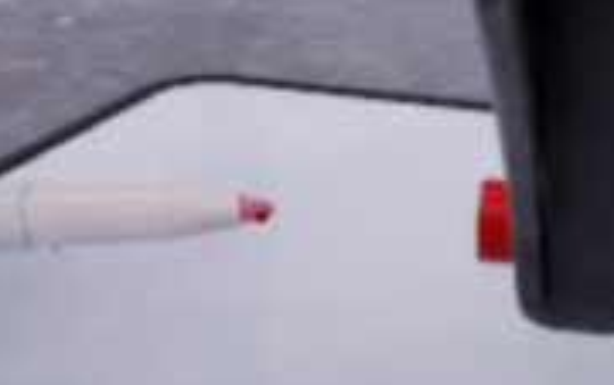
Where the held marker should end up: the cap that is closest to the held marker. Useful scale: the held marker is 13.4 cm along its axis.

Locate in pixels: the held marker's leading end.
(274, 209)

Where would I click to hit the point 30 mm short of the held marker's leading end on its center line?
(56, 215)

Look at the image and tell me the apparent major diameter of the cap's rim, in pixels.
70 px

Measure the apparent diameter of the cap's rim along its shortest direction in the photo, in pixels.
7 px

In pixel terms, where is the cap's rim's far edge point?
(484, 220)

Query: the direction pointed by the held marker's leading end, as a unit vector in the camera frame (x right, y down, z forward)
[0.99, -0.03, -0.15]

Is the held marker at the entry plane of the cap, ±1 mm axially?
no

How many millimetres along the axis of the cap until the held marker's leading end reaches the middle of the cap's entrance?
27.8 mm

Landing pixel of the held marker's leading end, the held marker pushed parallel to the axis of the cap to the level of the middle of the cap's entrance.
(485, 220)

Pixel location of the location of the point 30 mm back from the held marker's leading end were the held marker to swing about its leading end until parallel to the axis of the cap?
(55, 198)

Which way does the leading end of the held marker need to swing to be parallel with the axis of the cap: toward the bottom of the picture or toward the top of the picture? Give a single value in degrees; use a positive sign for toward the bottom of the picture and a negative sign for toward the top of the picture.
+4

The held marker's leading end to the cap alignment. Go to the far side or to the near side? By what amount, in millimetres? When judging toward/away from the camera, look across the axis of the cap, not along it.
Unclear from this view: probably between 17.0 mm to the near side and 2.0 mm to the far side. I'd look again from closer, or from another side.

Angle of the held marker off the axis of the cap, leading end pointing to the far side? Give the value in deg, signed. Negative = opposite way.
-1

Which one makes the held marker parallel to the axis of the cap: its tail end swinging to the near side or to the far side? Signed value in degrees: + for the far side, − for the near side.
-1
